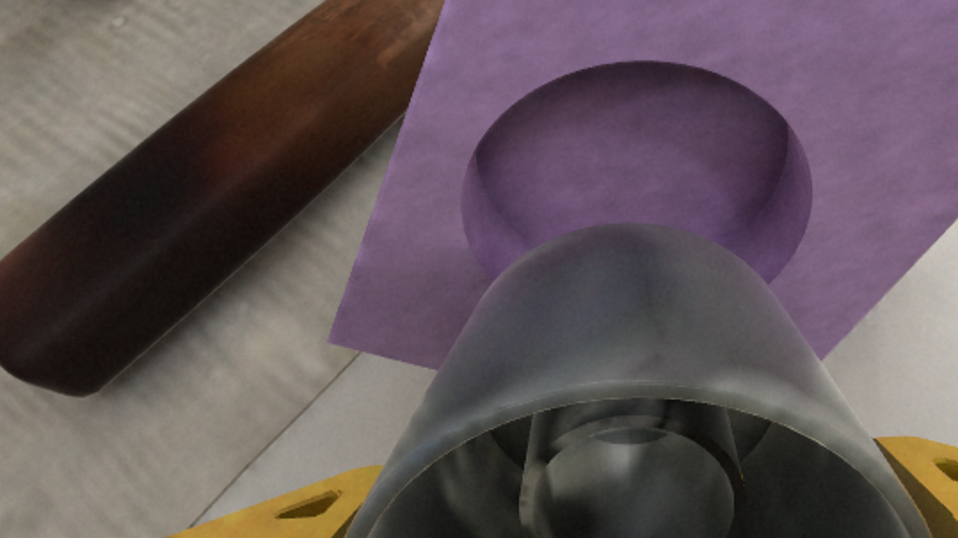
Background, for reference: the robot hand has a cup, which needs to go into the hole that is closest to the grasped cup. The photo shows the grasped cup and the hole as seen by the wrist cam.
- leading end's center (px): (628, 369)
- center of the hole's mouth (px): (637, 217)
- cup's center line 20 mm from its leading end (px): (631, 463)
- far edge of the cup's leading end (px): (637, 499)
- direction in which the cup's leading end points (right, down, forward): [-0.01, -0.31, 0.95]
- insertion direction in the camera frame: [-0.03, -0.57, 0.82]

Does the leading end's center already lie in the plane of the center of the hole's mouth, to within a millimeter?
no
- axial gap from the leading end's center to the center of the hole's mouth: 18.9 mm
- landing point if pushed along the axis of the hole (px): (623, 282)
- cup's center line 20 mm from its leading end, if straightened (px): (634, 493)

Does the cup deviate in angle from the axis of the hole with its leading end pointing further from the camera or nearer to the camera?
further

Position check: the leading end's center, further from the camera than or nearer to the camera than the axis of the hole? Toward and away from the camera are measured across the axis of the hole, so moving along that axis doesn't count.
further

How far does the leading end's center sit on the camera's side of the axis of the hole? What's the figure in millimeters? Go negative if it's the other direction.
-14.9
